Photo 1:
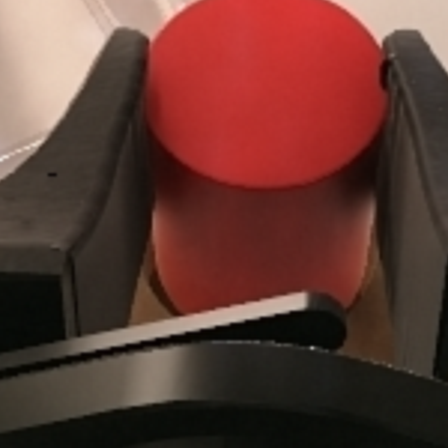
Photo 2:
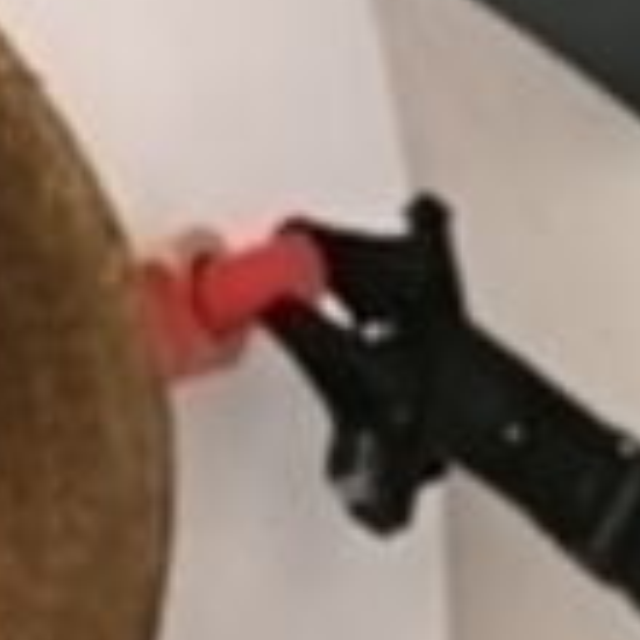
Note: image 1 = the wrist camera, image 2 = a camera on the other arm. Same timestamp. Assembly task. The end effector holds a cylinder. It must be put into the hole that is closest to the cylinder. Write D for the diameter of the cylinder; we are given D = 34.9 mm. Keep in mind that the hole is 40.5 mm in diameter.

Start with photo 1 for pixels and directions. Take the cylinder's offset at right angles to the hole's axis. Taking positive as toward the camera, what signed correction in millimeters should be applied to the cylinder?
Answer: -3.6 mm
